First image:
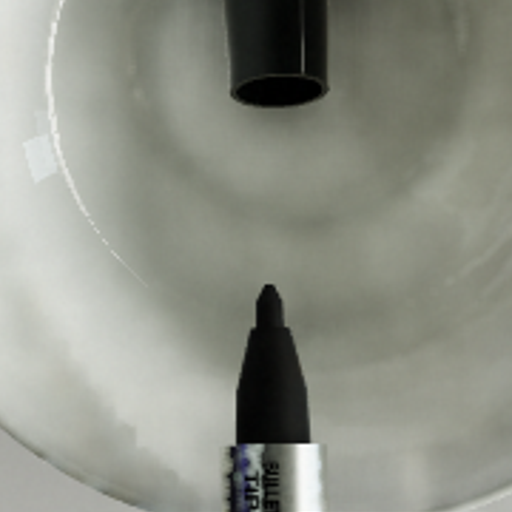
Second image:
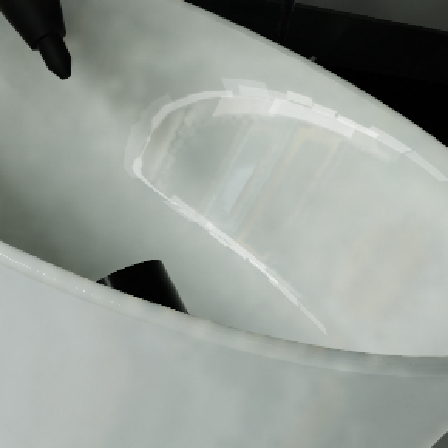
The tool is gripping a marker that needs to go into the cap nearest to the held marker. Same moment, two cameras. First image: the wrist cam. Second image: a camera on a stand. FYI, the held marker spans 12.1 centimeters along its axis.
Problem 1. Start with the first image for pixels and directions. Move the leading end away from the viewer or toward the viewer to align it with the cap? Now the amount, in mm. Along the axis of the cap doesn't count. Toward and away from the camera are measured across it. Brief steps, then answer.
The first image: leading end at (269, 283), cap at (279, 91)
The second image: leading end at (67, 78), cap at (115, 283)
Let g be the gap along the axis, d the offset away from the first image's camera, and s the offset to the right in the first image
s ≈ -2.3 mm
In the first image it looks 27.6 mm out along the axis: 0.94 g + 0.34 d = 27.6
In the second image it looks 6.5 mm across the axis (right is positive): -0.79 d - 0.61 s = 6.5
Solving: g = 31.7 mm, d = -6.5 mm
Answer: 6.5 mm away
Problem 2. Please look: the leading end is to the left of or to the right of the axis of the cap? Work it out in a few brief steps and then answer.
Leading end at (269, 283), cap at (279, 91)
Gap along the axis ≈ 31.6 mm
Pushed straight in, it lands at (263, 77)
Its miss has a component of 15.4 px to the left
Scale that way ≈ 6.54 px/mm
Offset = 15.4 / 6.54 = 2.4 mm
Answer: Left
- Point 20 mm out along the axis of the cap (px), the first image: (282, 216)
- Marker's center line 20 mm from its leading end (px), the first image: (272, 419)
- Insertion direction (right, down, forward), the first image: [-0.02, -0.99, 0.15]
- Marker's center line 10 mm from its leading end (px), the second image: (40, 22)
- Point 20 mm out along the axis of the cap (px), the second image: (61, 166)
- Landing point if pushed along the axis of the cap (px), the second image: (153, 262)
